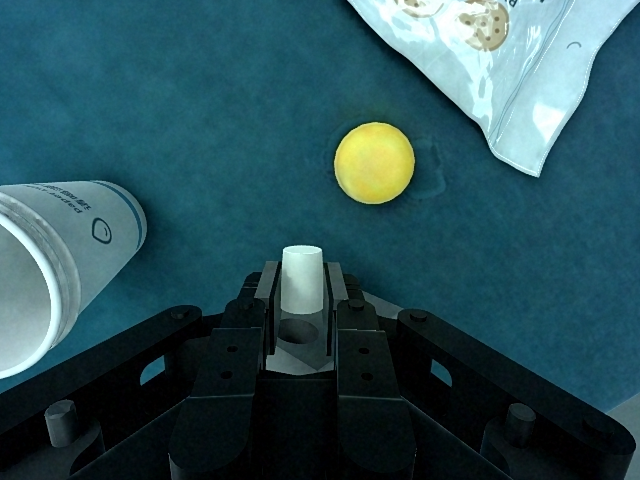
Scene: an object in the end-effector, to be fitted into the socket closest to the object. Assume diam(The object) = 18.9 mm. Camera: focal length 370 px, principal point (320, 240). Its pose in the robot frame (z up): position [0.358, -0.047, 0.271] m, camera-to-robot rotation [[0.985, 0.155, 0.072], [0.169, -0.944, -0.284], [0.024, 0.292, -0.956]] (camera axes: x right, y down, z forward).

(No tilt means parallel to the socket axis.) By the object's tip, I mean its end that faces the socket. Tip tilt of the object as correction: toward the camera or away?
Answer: As correction, the tip should be tilted 5.3° away from the camera.
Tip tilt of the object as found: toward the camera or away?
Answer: As found, the tip is tilted 5.3° toward the camera.
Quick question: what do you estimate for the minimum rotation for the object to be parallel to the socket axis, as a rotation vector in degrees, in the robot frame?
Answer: [6, 0, -8]
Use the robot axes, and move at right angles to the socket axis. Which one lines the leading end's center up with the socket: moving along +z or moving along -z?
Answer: -z
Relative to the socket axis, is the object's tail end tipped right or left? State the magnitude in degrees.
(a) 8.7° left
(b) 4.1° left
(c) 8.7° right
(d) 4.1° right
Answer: a
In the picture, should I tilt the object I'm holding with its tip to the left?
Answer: Yes
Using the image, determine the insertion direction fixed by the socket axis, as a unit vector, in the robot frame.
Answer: [0.00, -1.00, 0.00]
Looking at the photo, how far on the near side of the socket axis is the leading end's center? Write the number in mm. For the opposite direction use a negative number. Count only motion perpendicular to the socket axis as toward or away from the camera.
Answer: 15
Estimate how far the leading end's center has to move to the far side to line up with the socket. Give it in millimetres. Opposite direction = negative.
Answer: 15
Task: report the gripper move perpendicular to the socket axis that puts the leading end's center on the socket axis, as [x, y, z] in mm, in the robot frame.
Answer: [0.1, 0.0, -15.3]
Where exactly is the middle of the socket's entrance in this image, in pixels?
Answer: (296, 330)
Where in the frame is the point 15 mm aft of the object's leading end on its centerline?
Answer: (302, 271)
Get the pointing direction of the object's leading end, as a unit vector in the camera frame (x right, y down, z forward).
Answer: [-0.02, 0.98, 0.19]
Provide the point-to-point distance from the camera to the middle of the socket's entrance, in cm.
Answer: 18.2 cm
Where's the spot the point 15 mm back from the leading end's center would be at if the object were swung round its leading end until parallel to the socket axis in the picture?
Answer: (307, 273)
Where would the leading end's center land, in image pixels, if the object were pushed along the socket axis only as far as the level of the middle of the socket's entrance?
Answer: (294, 348)
